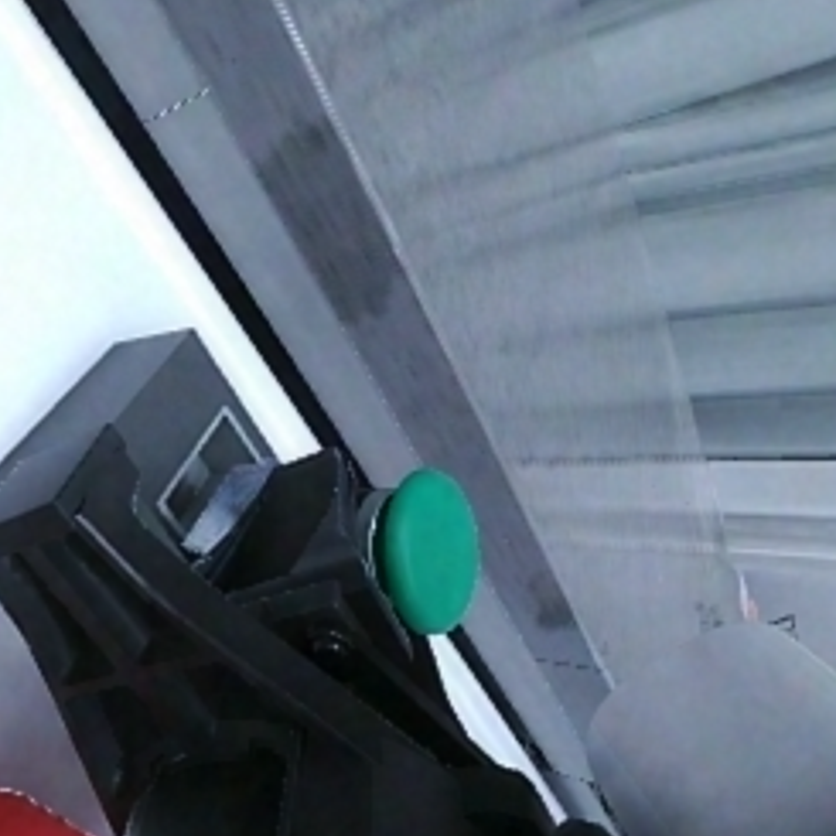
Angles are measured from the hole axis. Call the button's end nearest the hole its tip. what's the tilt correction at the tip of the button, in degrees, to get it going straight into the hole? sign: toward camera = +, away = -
+5.9°

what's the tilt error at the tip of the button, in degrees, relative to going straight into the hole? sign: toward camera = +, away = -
-5.9°

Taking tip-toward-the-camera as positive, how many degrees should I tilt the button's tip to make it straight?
5.9 degrees

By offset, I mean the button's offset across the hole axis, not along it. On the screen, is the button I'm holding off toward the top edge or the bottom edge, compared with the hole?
bottom

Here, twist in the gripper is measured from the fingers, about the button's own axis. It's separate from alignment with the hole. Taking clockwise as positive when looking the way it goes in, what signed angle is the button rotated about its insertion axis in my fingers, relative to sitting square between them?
-5.6°
